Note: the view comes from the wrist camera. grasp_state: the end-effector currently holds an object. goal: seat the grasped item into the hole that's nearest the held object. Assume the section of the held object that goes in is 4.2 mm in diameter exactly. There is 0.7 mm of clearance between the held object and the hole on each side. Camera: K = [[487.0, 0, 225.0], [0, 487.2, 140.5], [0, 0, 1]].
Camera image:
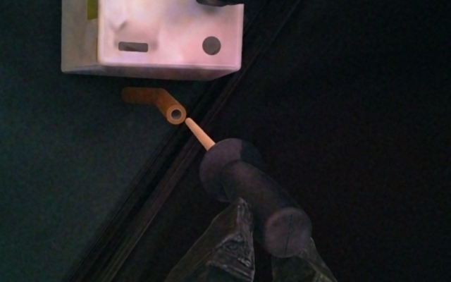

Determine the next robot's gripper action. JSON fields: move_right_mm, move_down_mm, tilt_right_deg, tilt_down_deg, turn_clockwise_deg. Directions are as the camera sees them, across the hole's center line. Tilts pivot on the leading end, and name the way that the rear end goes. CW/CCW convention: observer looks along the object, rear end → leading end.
{"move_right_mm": -4.1, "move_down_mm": -1.4, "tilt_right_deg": 1, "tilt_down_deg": 0, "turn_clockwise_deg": 0}
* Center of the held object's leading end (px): (188, 120)
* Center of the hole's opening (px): (176, 114)
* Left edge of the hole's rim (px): (171, 114)
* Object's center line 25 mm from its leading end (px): (199, 133)
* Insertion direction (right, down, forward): [-0.28, -0.26, 0.92]
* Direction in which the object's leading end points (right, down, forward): [-0.27, -0.26, 0.93]
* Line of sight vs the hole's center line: 16°
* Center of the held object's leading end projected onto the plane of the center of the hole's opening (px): (184, 116)
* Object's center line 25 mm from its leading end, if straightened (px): (199, 132)
